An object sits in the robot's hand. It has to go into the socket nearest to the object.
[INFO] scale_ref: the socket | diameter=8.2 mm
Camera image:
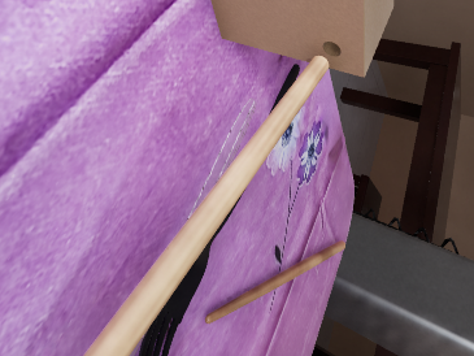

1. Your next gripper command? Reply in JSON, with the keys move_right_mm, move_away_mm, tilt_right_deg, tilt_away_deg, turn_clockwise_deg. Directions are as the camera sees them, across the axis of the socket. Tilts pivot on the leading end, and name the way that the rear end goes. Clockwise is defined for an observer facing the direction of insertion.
{"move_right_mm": 1.1, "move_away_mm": -5.9, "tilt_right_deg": 5, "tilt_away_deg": 8, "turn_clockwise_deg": 0}
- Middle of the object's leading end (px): [321, 62]
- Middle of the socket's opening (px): [331, 49]
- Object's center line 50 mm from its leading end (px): [257, 149]
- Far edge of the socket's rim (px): [328, 54]
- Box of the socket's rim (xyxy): [322, 41, 340, 56]
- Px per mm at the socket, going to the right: 2.4
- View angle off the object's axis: 44°
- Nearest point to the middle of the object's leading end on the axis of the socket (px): [328, 55]
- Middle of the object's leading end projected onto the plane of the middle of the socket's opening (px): [325, 55]
